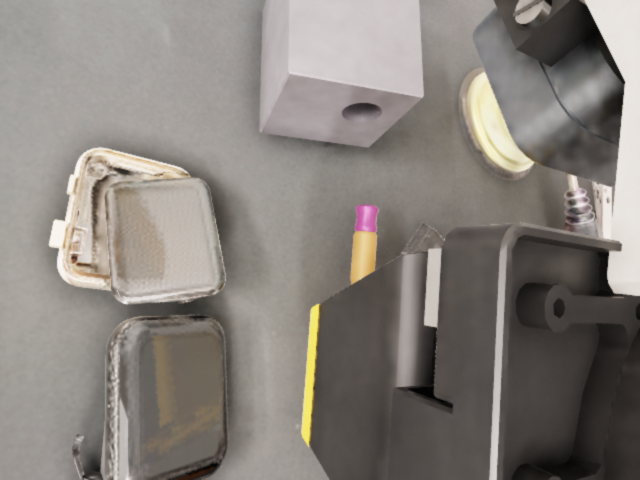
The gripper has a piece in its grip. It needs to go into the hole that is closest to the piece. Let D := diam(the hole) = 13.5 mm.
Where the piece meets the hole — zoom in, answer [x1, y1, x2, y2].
[180, 30, 480, 330]
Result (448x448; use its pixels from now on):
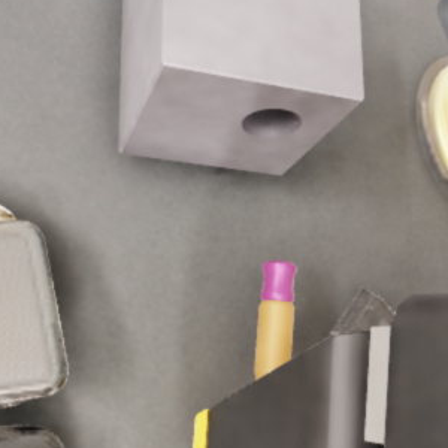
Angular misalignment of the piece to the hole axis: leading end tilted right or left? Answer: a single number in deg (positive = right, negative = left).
5
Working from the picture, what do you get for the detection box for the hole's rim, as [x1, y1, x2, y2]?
[241, 108, 301, 137]
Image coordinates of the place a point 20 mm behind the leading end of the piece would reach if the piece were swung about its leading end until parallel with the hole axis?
[281, 349]
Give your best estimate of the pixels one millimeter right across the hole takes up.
4.5
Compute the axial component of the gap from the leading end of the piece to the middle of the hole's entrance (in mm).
30.0 mm
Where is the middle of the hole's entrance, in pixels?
[271, 123]
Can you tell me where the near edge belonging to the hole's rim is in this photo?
[270, 108]
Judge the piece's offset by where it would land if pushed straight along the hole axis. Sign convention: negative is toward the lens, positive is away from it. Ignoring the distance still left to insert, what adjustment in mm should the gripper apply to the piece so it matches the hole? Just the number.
-9.2
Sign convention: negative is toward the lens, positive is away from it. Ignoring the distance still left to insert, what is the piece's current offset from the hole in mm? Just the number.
9.2
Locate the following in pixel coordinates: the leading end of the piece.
[279, 263]
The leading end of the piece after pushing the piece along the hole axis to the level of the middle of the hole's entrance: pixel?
[277, 141]
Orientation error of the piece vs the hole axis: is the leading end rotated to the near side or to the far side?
near side
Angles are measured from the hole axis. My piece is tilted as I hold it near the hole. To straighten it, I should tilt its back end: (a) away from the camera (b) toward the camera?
b
